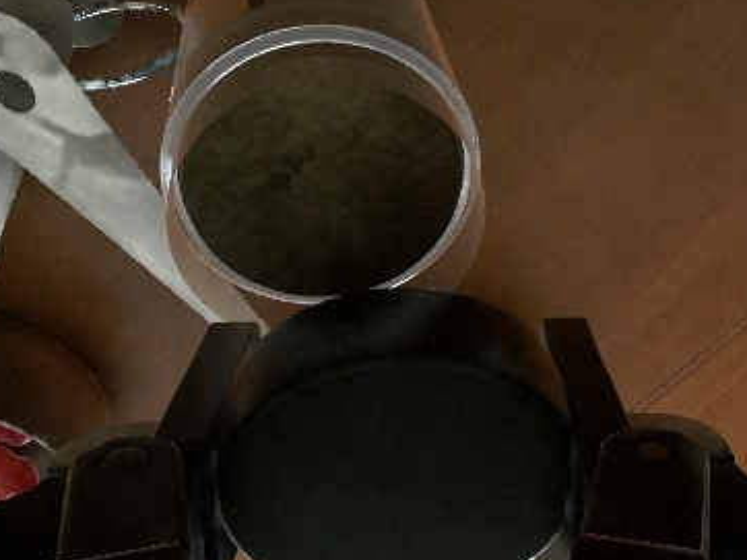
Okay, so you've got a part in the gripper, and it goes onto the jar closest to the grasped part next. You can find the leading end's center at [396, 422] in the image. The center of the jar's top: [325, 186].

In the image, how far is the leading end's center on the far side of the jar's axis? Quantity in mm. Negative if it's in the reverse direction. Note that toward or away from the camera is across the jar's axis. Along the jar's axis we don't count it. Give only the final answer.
+24.8
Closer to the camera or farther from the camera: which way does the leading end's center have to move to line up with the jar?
Closer
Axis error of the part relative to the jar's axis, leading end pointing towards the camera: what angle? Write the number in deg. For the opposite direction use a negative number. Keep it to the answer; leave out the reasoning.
-1
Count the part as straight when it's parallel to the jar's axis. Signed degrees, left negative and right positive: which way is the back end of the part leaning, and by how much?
-5°
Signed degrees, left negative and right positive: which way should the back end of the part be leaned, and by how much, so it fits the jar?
+5°
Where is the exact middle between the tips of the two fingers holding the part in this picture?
[400, 375]
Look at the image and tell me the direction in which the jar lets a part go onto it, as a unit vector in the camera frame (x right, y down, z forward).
[-0.15, -0.57, 0.81]
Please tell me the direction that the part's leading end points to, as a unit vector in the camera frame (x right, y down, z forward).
[-0.07, -0.57, 0.82]
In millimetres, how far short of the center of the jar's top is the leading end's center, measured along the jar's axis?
20.8 mm
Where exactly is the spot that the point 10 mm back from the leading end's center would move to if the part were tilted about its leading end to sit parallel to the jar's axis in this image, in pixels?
[406, 480]
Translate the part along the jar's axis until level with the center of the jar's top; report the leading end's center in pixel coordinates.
[380, 323]
